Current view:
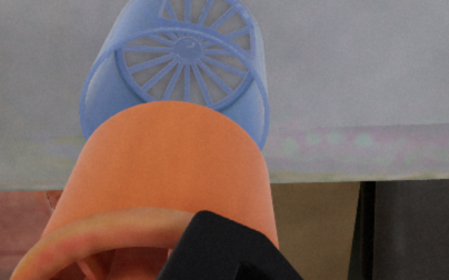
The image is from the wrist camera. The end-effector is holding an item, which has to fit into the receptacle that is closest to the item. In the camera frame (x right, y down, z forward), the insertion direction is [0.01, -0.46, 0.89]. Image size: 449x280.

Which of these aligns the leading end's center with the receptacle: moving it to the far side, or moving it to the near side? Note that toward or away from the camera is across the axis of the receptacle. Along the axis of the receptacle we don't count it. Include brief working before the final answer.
Leading end at [172, 186], receptacle at [174, 118]
Gap along the axis ≈ 32.4 mm
Pushed straight in, it lands at [182, 127]
Its miss has a component of 7.8 px to the far side
Scale that way ≈ 3.0 px/mm
Offset = 7.8 / 3.0 = 2.6 mm
So: near side

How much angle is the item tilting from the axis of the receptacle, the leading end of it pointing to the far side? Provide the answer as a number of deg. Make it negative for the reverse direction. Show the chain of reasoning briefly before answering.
Leading end at [172, 186]
30 mm back along its center line: [162, 260]
If it were straight, that would be at [160, 259]
The difference has a component of 1.1 px to the far side
At about 3.64 px/mm, that's 1.1 / 3.64 = 0.3 mm
Its rear end leans asin(0.3 / 30) = 1° that way, so its leading end points to the near side
So: -1

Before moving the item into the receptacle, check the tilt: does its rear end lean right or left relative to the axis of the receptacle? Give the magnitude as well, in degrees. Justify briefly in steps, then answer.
Leading end at [172, 186]
30 mm back along its center line: [162, 260]
If it were straight, that would be at [160, 259]
The difference has a component of 1.6 px right
At about 4.56 px/mm, that's 1.6 / 4.56 = 0.4 mm
Its rear end leans asin(0.4 / 30) = 1° that way, so its leading end points left
So: right, 1 degree

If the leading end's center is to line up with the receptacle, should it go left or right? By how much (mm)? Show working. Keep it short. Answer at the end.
Leading end at [172, 186], receptacle at [174, 118]
Gap along the axis ≈ 32.4 mm
Pushed straight in, it lands at [182, 127]
Its miss has a component of 9.8 px right
Scale that way ≈ 3.4 px/mm
Offset = 9.8 / 3.4 = 2.9 mm
So: left, 2.9 mm
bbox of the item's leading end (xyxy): [76, 99, 269, 262]
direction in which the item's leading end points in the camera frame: [0.00, -0.47, 0.88]
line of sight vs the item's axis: 33 degrees
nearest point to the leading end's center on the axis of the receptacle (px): [163, 175]
